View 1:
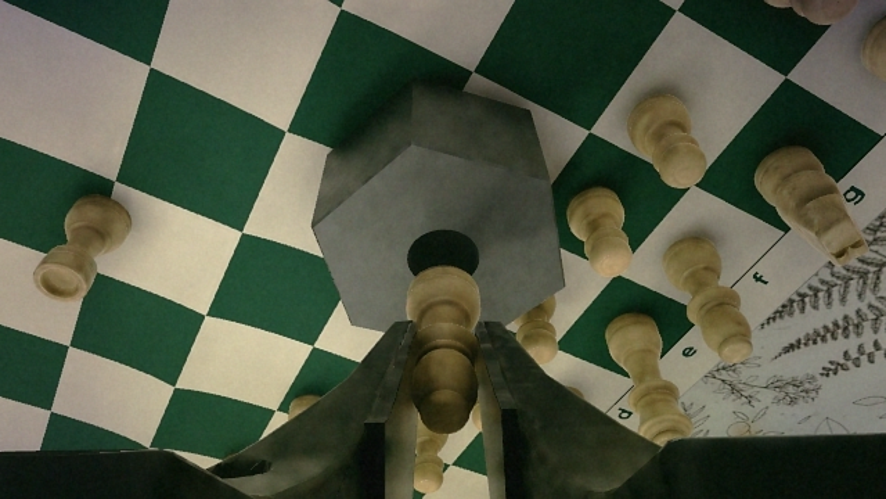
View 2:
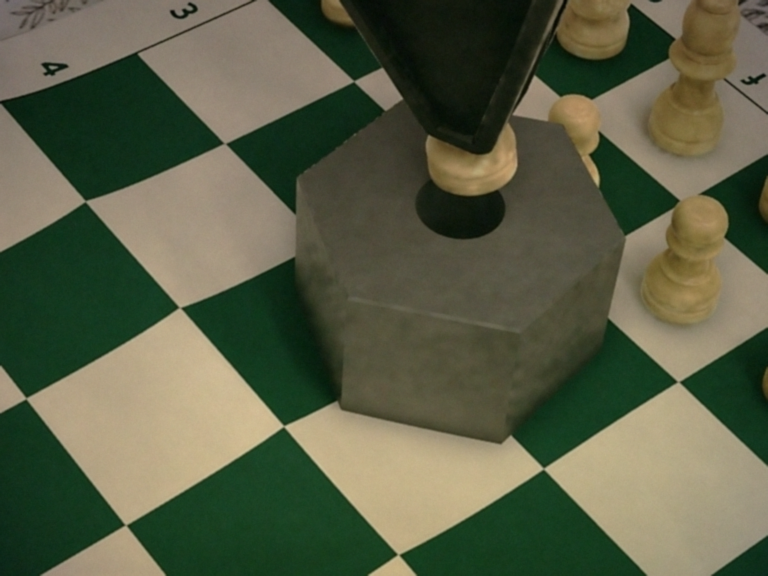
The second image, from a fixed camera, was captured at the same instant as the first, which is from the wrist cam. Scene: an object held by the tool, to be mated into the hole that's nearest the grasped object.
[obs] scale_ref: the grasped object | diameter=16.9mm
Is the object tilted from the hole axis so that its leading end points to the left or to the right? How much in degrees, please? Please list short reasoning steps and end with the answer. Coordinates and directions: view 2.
Leading end at [472, 166]
10 mm back along its center line: [469, 127]
If it were straight, that would be at [477, 128]
The difference has a component of 8.7 px to the left
At about 5.35 px/mm, that's 8.7 / 5.35 = 1.6 mm
Its tail end leans asin(1.6 / 10) = 9° that way, so its leading end points to the right
=> right, 9°
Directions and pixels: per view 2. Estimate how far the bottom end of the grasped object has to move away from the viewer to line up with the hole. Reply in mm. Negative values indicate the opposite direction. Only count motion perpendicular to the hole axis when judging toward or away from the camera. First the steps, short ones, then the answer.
View 2: leading end at [472, 166], hole at [460, 205]
View 1: leading end at [443, 296], hole at [443, 259]
Let g be the gap along the axis, d the offset away from view 2's camera, and s the offset to the right in view 2
s ≈ 1.5 mm
In view 2 it looks 7.8 mm out along the axis: 0.69 g + 0.73 d = 7.8
In view 1 it looks -0.4 mm across the axis (right is positive): 0.96 d + 0.27 s = -0.4
Solving: g = 12.2 mm, d = -0.8 mm
=> +0.8
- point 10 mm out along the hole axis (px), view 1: [444, 285]
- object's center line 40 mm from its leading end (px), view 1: [445, 410]
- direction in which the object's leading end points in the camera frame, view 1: [-0.01, -0.46, 0.89]
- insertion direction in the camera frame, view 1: [-0.02, -0.60, 0.80]
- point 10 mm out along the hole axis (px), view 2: [464, 170]
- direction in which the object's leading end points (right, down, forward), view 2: [0.11, 0.68, 0.72]
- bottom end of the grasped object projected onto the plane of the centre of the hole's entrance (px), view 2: [467, 209]
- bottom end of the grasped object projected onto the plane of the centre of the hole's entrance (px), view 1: [442, 264]
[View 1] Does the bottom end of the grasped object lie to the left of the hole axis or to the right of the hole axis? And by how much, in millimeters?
left, 0.4 mm
